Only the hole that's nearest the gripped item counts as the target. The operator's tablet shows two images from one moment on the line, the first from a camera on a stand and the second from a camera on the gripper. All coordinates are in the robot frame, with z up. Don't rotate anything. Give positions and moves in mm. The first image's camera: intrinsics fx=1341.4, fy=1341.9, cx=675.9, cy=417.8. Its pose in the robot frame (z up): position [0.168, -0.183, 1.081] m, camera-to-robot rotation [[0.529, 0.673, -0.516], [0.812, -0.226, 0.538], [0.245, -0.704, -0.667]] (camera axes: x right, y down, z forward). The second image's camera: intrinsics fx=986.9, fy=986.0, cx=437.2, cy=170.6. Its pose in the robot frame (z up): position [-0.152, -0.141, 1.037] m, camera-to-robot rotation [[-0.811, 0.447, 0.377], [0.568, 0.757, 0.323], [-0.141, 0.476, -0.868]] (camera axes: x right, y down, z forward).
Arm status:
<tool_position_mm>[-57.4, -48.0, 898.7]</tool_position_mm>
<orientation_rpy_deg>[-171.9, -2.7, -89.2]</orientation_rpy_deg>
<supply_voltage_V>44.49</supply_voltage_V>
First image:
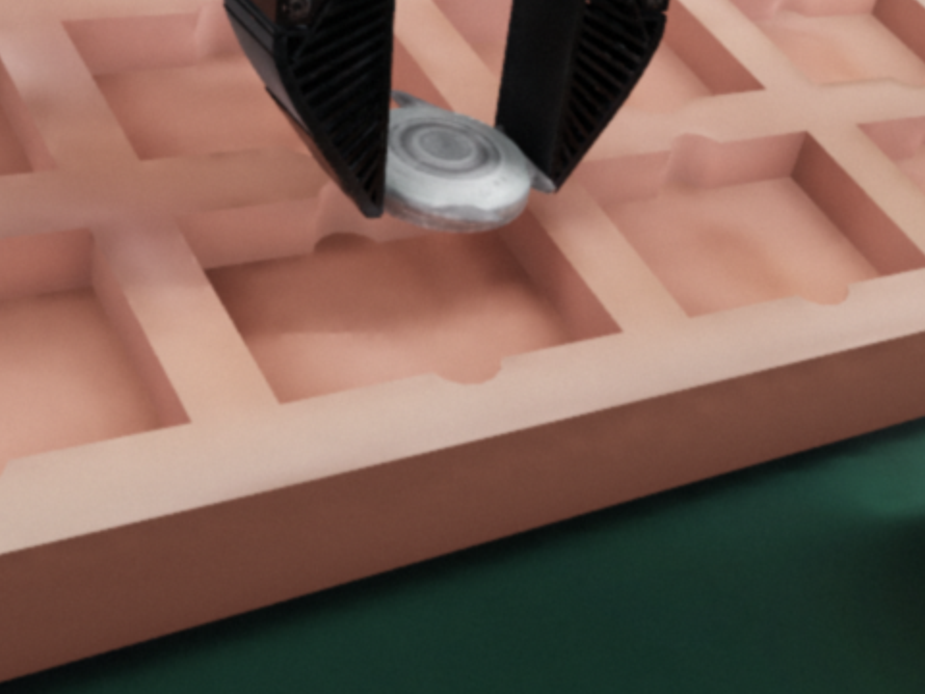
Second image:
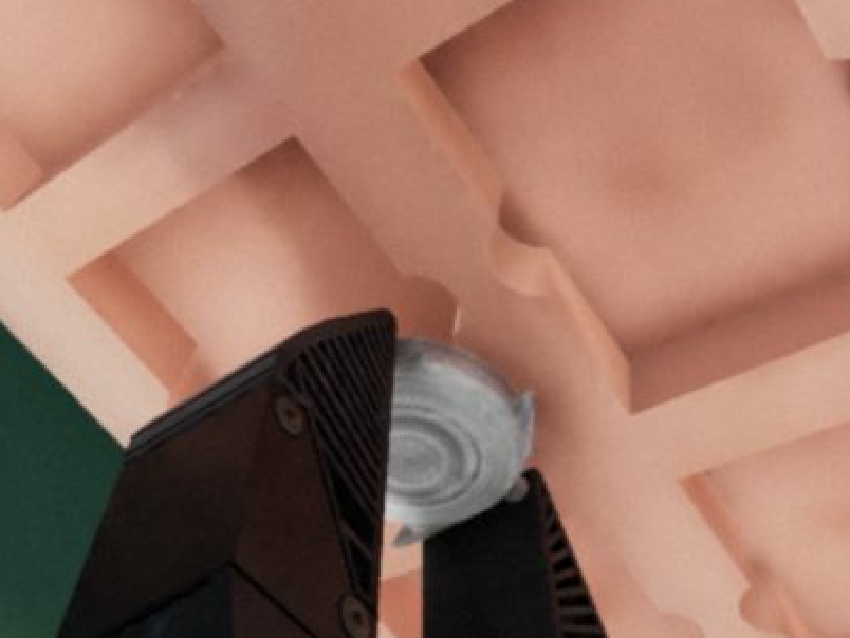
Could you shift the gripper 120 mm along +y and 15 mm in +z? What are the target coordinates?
[-57.4, 72.0, 913.7]
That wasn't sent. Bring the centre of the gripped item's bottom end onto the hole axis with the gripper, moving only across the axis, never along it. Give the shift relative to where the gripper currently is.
[18.4, -16.1, 0.0]
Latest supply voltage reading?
44.49 V
